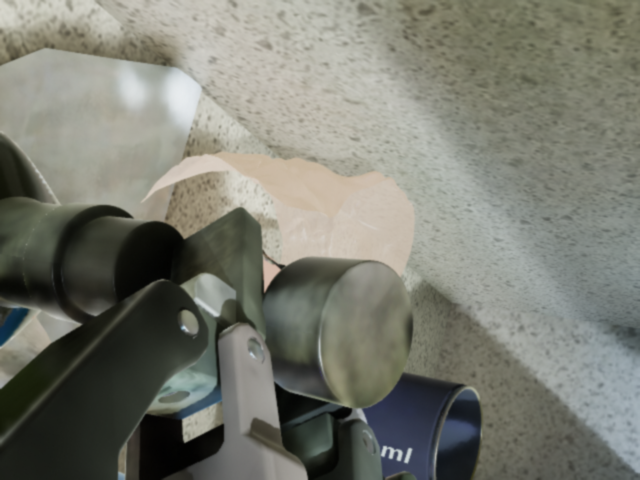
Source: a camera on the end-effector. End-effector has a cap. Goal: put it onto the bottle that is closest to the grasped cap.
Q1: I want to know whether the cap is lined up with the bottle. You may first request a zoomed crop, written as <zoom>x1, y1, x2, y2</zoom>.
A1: <zoom>60, 90, 450, 480</zoom>
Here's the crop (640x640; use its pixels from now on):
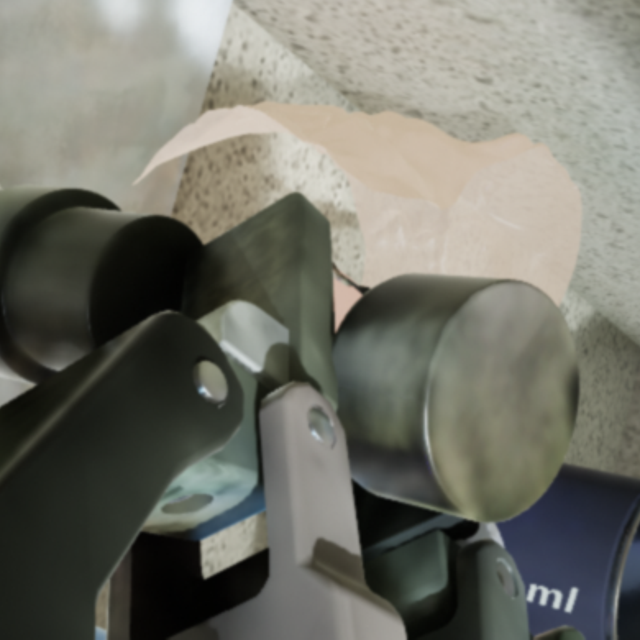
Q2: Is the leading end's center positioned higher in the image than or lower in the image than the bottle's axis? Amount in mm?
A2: Lower, 6 mm
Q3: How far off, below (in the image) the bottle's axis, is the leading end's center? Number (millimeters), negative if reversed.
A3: +6
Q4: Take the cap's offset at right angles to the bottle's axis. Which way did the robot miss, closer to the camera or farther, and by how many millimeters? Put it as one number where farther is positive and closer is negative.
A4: +14 mm
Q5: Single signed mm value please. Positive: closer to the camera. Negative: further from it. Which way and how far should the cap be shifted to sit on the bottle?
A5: 14
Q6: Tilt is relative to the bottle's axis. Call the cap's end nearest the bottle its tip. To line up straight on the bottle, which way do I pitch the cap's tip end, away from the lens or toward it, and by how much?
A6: Toward the lens, 10°
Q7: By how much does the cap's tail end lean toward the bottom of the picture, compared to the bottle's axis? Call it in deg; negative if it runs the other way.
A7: -1
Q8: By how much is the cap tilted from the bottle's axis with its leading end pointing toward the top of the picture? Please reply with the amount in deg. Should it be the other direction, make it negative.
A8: -1
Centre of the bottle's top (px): [156, 301]
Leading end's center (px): [401, 383]
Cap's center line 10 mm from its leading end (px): [455, 392]
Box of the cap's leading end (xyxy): [317, 273, 474, 494]
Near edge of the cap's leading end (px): [319, 371]
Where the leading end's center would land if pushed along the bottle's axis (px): [215, 350]
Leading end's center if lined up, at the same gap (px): [347, 331]
